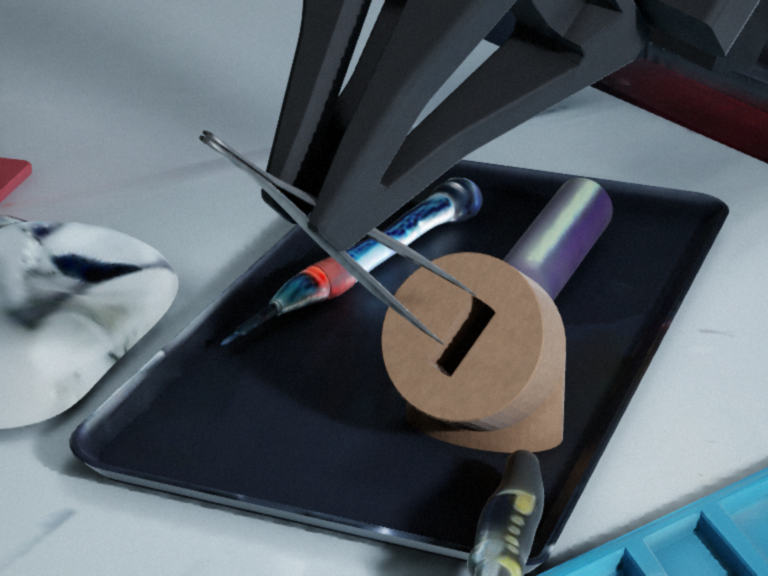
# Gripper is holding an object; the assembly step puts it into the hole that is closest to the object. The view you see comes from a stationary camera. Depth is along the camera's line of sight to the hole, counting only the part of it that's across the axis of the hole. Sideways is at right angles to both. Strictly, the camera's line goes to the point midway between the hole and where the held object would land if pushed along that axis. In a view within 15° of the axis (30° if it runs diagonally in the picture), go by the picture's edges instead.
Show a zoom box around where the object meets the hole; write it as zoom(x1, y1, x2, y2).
zoom(350, 210, 570, 430)
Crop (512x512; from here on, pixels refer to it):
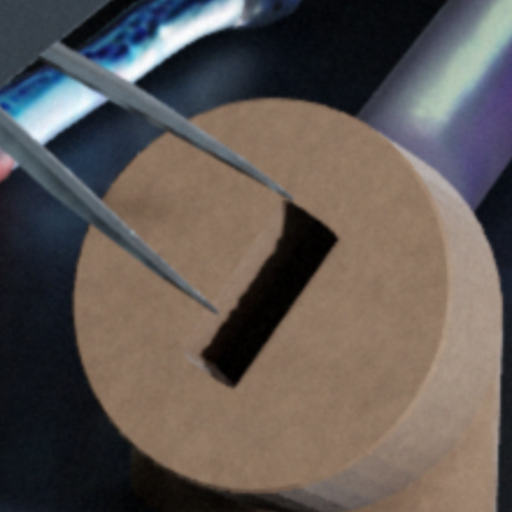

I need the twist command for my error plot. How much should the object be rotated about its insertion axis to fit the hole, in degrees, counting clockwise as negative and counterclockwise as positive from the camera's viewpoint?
-3°

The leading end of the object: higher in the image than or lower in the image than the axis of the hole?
Higher

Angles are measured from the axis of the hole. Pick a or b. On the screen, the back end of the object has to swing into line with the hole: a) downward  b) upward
a

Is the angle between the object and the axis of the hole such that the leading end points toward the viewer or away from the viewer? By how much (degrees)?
Toward, 3 degrees

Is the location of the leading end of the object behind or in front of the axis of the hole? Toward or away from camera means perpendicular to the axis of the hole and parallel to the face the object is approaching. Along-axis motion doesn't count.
In front

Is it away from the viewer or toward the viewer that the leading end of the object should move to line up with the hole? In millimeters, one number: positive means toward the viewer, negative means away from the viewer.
-2
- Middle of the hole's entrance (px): (258,293)
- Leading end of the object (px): (254,255)
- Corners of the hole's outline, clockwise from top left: (285,196), (341,236), (232,391), (177,351)
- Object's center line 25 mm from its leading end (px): (168,192)
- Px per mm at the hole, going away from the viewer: 9.4
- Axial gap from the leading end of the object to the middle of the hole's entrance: 12 mm
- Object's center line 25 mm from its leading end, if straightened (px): (172,211)
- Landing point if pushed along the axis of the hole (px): (291,275)
